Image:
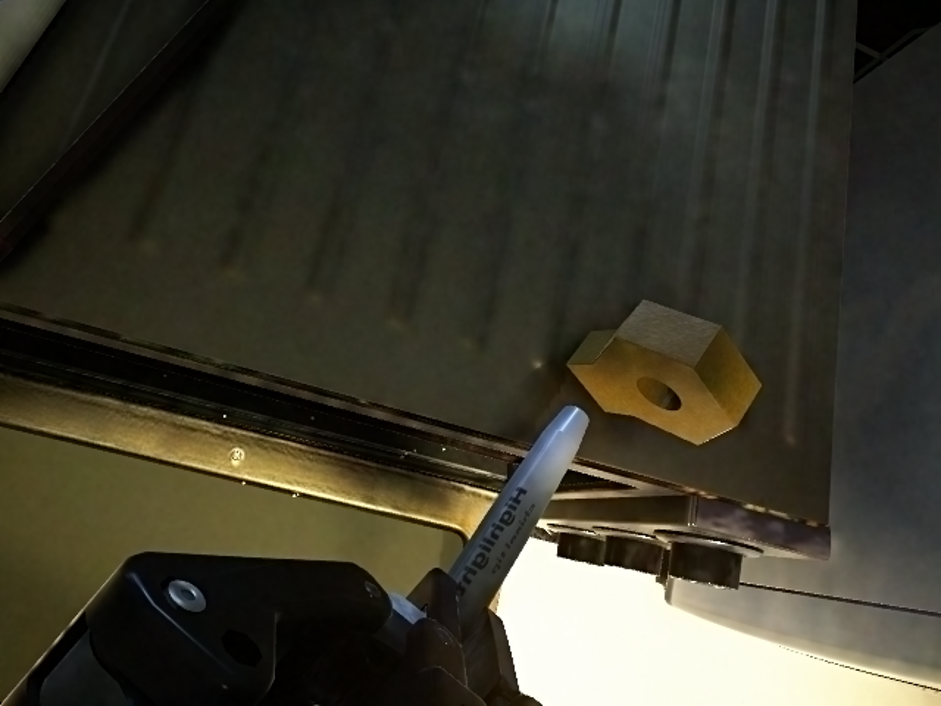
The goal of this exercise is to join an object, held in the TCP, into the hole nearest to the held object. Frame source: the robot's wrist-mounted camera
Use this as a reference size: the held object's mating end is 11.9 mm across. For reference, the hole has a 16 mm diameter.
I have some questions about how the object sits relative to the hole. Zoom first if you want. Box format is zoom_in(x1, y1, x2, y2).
zoom_in(440, 230, 700, 490)
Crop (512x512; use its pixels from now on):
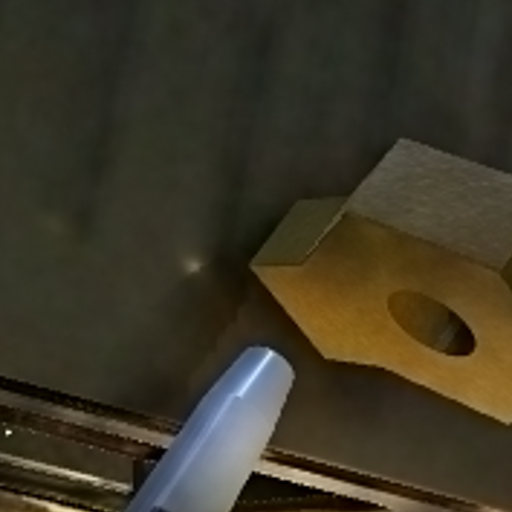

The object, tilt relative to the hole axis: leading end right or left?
Left

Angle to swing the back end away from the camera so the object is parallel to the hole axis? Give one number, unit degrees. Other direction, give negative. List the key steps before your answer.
If it were straight, the object would be seen about 68° from end-on
It's seen about 57° from end-on
Its back end leans 68 - 57 = 11° towards the camera, so its leading end points away from the camera
Final answer: 11

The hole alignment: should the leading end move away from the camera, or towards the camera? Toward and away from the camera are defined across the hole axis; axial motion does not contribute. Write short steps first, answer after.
Leading end at (269, 365), hole at (430, 323)
Gap along the axis ≈ 19.8 mm
Pushed straight in, it lands at (332, 278)
Its miss has a component of 17.0 px away from the camera
Scale that way ≈ 2.72 px/mm
Offset = 17.0 / 2.72 = 6.2 mm
Final answer: Towards

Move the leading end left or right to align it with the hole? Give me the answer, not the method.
Right

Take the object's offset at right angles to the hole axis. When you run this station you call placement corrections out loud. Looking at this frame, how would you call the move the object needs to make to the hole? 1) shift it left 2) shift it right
2
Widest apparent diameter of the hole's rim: 101 px
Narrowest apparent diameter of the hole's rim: 45 px
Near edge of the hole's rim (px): (445, 305)
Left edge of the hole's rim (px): (388, 295)
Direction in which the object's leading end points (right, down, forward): [0.53, -0.66, 0.53]
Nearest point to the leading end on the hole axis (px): (367, 416)
